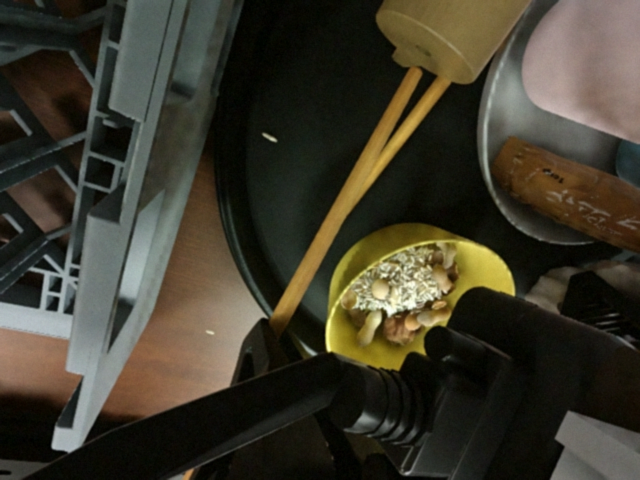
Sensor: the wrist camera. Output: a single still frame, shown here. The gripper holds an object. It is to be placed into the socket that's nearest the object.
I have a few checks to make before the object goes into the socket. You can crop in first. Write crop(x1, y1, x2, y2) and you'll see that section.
crop(350, 30, 450, 130)
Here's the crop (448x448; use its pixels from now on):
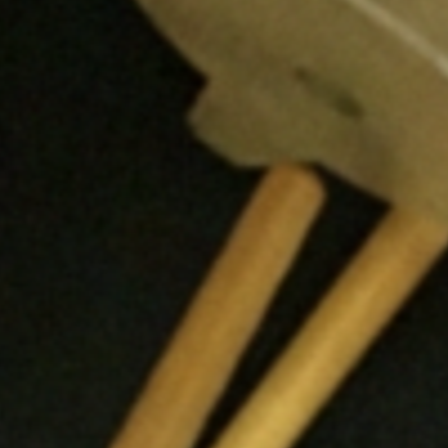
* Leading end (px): [300, 175]
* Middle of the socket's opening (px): [329, 93]
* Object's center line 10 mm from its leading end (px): [244, 278]
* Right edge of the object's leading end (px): [327, 191]
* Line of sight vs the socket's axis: 76°
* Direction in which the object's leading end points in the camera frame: [0.48, -0.87, -0.10]
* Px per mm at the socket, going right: 11.3
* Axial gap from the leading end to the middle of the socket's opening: 6.7 mm
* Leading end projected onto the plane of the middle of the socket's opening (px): [348, 102]
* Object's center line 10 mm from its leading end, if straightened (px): [232, 280]
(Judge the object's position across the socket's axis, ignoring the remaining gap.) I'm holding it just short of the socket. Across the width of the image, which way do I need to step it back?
To the left.
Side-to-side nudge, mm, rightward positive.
-1.8 mm
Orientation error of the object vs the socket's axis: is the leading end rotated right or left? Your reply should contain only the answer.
Left
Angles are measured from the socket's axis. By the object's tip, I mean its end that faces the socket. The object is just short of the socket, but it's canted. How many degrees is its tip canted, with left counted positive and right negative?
+4°
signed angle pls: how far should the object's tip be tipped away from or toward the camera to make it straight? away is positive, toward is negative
-14°
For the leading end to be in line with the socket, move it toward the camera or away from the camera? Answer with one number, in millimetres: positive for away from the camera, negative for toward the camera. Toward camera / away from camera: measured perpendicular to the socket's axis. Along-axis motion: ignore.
+0.9
